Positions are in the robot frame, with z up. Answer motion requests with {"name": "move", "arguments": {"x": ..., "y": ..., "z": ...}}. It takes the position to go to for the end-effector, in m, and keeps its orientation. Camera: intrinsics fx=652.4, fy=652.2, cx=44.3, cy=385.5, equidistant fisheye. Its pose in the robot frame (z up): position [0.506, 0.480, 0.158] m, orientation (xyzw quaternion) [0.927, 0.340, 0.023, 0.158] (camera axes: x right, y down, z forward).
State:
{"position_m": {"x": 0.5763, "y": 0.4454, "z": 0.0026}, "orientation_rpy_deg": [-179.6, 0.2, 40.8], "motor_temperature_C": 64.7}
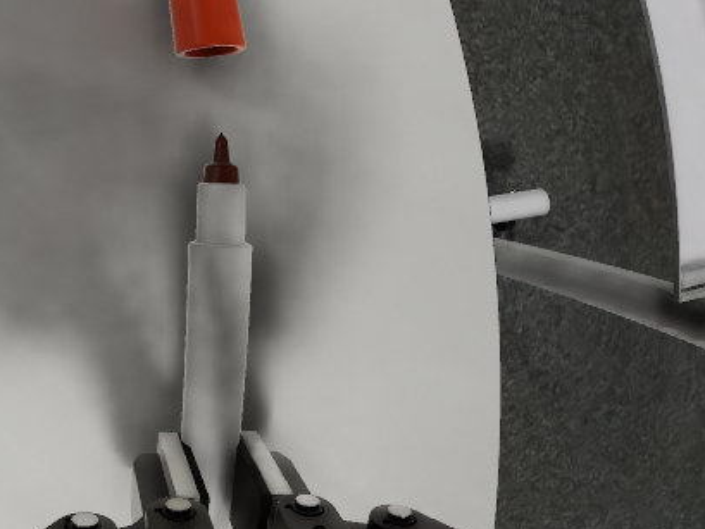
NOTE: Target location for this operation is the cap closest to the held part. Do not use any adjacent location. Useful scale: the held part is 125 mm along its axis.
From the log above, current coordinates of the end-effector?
{"x": 0.5763, "y": 0.4454, "z": 0.0026}
